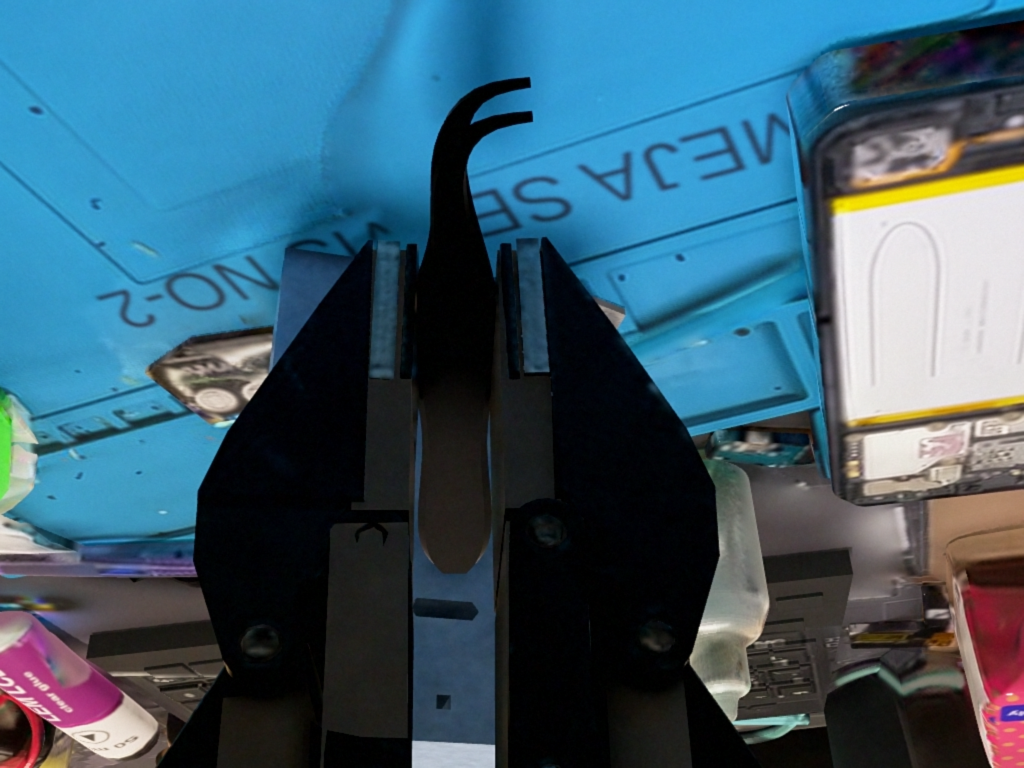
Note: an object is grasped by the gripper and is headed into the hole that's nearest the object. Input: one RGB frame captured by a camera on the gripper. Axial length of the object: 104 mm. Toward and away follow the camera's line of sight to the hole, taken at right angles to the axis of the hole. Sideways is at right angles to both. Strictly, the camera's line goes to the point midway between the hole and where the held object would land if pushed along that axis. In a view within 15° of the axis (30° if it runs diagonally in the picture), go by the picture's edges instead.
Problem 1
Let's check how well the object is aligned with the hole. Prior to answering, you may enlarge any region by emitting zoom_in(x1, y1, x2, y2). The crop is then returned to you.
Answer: zoom_in(350, 430, 590, 670)
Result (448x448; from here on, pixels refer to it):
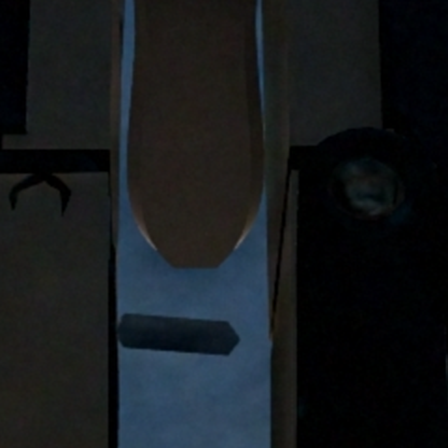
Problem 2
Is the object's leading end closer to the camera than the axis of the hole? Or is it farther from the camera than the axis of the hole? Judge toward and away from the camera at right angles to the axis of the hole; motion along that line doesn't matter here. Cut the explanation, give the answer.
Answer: closer
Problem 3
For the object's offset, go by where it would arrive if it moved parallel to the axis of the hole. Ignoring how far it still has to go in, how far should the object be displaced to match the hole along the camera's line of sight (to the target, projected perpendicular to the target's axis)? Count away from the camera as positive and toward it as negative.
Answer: +3 mm
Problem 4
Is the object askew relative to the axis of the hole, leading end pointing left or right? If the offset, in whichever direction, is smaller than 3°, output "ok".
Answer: right
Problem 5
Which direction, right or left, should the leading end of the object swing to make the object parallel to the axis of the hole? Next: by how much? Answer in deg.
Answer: left, 12°
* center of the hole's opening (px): (176, 334)
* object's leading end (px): (195, 257)
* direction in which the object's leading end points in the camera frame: [-0.04, 0.60, 0.80]
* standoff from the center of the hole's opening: 24 mm
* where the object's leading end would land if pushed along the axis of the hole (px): (145, 353)
